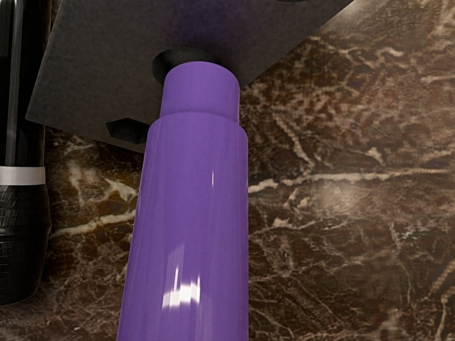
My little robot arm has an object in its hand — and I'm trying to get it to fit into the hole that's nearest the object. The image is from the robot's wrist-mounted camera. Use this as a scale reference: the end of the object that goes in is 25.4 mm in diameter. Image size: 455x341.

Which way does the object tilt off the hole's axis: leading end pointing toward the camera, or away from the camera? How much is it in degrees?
0.4° away
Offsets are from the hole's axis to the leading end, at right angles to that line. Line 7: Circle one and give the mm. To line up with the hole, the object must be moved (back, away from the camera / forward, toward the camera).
Back, away from the camera, 4 mm
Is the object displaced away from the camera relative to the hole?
No
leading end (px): (202, 84)
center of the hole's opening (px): (188, 73)
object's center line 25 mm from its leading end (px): (197, 150)
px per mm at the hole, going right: 2.8
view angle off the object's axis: 53.3°
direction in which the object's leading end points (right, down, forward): [0.03, -0.92, 0.40]
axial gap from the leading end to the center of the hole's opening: 0.007 m
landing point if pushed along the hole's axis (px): (203, 68)
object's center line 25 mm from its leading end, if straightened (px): (197, 150)
